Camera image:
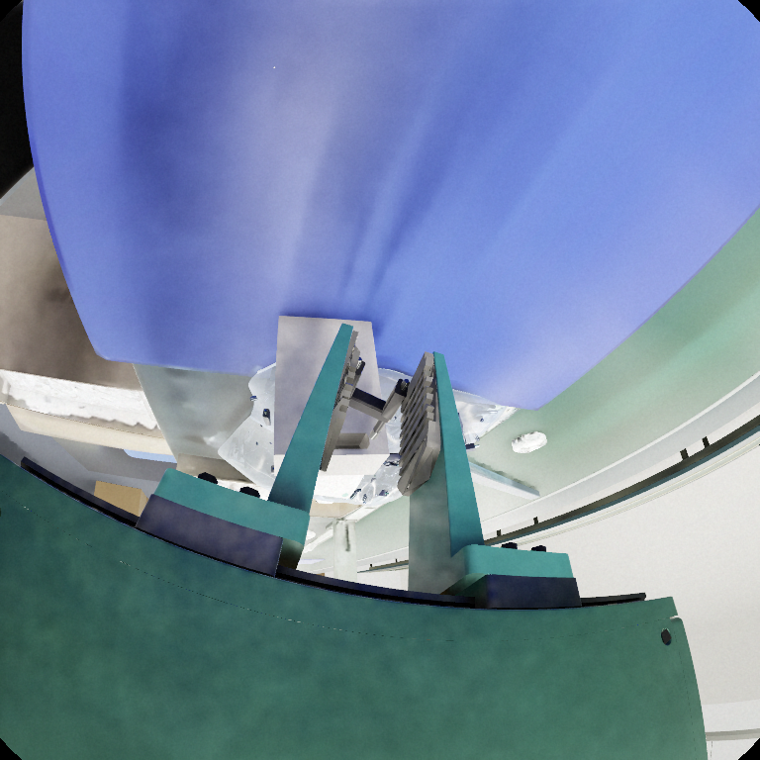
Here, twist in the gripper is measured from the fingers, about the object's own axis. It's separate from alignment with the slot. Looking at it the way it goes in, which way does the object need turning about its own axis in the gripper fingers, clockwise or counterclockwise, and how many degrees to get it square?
11° counterclockwise
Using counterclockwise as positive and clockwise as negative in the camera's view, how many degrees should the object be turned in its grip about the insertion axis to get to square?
+11°
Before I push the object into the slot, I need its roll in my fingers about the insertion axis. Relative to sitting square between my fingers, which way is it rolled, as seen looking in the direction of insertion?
Clockwise
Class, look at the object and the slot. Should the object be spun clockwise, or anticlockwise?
anticlockwise
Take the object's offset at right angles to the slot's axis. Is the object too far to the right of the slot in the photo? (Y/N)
Y
